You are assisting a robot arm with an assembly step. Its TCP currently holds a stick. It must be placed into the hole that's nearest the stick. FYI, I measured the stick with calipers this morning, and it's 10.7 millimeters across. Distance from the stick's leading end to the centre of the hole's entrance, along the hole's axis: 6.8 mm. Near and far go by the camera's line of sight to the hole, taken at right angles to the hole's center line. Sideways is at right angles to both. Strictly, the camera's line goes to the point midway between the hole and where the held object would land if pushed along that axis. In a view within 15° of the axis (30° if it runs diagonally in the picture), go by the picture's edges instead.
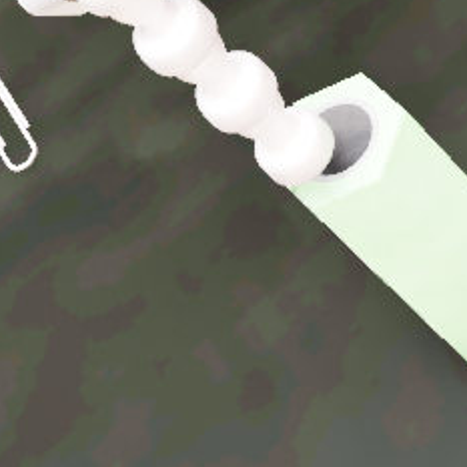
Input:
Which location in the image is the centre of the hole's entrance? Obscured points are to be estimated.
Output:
(335,139)

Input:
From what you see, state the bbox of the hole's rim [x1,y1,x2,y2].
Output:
[299, 103, 372, 175]

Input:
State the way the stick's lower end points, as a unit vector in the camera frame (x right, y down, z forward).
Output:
[0.49, 0.46, 0.74]

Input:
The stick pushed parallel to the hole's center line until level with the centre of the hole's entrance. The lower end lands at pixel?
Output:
(325,176)

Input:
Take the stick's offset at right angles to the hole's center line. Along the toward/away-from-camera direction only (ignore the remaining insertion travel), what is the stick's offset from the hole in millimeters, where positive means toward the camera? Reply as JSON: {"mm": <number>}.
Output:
{"mm": 3.5}

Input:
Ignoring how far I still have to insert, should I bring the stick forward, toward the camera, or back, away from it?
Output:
I should bring it back.
